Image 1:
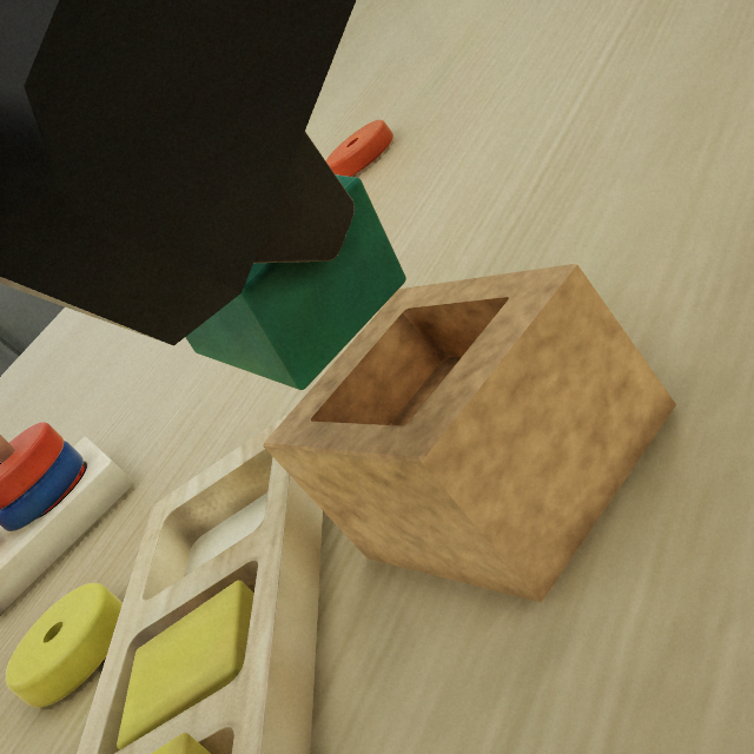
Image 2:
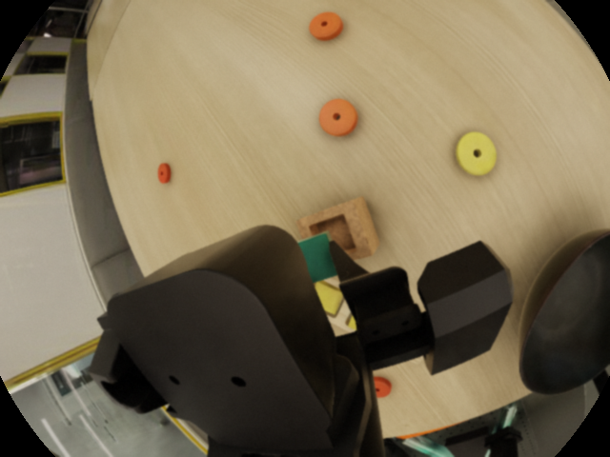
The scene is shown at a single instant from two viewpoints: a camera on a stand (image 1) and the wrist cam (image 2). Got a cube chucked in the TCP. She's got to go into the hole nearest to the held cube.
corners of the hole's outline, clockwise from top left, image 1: (405, 308), (511, 296), (405, 426), (308, 421)
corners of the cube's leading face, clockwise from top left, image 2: (290, 243), (328, 230), (341, 266), (304, 278)

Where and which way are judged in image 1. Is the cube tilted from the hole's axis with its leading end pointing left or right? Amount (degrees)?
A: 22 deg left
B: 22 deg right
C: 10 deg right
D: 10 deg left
D

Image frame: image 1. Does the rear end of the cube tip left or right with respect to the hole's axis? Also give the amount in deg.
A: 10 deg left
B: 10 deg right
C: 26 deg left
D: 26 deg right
B
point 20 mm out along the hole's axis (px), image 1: (344, 286)
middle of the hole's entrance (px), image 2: (332, 238)
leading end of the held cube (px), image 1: (300, 318)
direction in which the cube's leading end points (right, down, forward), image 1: [0.37, 0.70, 0.61]

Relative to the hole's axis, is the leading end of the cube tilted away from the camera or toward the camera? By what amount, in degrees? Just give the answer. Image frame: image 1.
away, 17 deg
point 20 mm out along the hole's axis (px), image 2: (323, 244)
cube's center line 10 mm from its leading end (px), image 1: (278, 280)

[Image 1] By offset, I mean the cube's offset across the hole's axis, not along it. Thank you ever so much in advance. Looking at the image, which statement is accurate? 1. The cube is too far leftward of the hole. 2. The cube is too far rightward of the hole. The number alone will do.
1

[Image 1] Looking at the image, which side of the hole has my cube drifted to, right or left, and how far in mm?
Left, 11 mm

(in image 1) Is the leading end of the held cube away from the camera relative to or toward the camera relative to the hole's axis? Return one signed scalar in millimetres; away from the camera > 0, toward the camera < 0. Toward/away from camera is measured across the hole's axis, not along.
6

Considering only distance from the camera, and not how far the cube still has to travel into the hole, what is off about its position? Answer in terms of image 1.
It is too far from the camera
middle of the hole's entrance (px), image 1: (405, 361)
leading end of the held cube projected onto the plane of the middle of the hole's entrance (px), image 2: (325, 248)
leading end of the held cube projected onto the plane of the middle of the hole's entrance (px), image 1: (358, 386)
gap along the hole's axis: 19 mm
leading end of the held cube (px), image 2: (316, 255)

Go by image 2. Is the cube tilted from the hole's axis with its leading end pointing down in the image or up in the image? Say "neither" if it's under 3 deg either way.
down

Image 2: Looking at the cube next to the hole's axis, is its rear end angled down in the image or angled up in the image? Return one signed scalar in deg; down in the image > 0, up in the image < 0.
-9
